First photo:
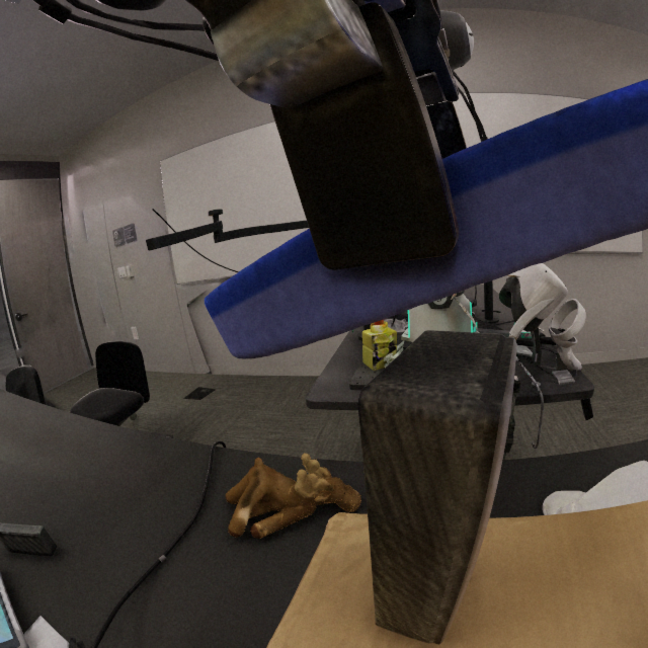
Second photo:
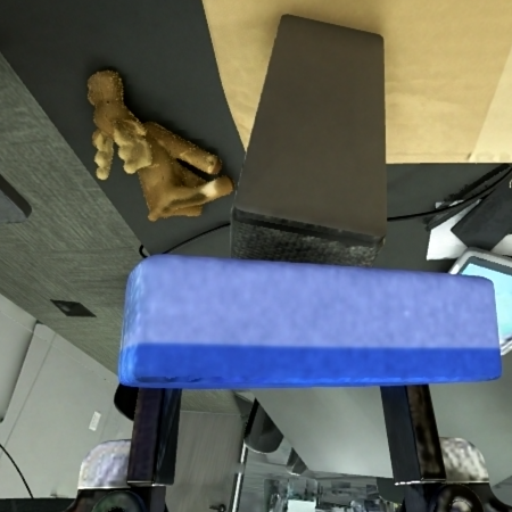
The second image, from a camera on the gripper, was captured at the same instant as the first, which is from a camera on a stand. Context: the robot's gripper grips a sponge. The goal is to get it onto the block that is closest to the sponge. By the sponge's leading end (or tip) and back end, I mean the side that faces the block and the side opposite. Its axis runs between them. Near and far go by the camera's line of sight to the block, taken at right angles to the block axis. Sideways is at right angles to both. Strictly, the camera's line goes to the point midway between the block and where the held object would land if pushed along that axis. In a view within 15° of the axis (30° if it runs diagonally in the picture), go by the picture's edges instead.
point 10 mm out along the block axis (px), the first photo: (452, 319)
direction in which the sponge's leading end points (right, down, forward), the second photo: [0.00, -0.98, 0.21]
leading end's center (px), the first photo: (449, 260)
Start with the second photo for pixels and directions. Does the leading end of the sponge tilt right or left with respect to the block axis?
left
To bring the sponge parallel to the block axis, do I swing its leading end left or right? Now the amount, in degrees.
right, 7.3°
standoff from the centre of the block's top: 24.6 mm
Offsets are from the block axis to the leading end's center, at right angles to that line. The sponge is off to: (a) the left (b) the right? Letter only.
a
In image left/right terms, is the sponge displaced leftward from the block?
Yes
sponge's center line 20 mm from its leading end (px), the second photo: (287, 386)
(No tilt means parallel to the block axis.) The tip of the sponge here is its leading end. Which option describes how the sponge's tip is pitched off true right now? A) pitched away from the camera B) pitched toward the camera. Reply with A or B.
B
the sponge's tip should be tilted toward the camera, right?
no
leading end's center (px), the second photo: (287, 319)
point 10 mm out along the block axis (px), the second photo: (299, 281)
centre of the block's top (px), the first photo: (453, 356)
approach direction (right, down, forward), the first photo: [0.12, 0.96, 0.25]
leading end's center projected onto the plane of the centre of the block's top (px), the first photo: (452, 353)
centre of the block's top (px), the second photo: (302, 256)
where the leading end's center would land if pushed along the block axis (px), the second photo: (295, 256)
